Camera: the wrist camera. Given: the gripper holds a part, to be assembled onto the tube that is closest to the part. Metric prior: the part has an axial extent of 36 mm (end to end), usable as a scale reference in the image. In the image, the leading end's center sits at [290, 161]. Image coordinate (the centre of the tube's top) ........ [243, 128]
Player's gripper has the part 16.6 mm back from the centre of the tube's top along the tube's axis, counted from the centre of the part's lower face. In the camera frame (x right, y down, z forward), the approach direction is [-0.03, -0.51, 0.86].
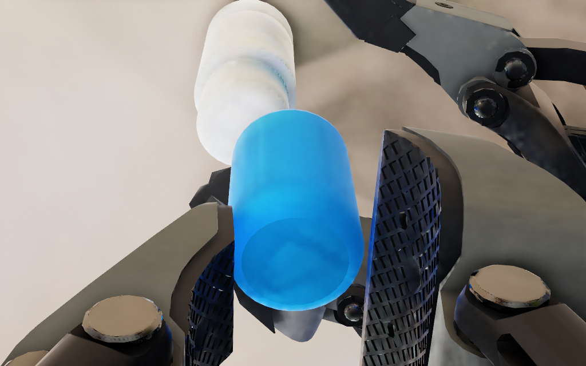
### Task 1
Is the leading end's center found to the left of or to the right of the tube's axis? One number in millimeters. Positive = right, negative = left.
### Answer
10.5

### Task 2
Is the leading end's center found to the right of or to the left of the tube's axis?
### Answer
Right

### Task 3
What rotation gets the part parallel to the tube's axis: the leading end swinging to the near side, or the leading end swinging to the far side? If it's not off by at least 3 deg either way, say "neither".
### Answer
neither

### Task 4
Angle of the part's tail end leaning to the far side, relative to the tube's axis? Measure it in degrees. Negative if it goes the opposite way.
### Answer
-1
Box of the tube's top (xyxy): [196, 84, 290, 169]
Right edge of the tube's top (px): [290, 129]
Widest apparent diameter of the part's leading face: 116 px
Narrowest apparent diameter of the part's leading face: 102 px
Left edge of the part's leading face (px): [231, 160]
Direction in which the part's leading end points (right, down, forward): [-0.03, -0.50, 0.87]
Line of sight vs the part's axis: 28 deg
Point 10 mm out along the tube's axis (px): [241, 148]
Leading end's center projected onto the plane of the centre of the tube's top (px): [288, 127]
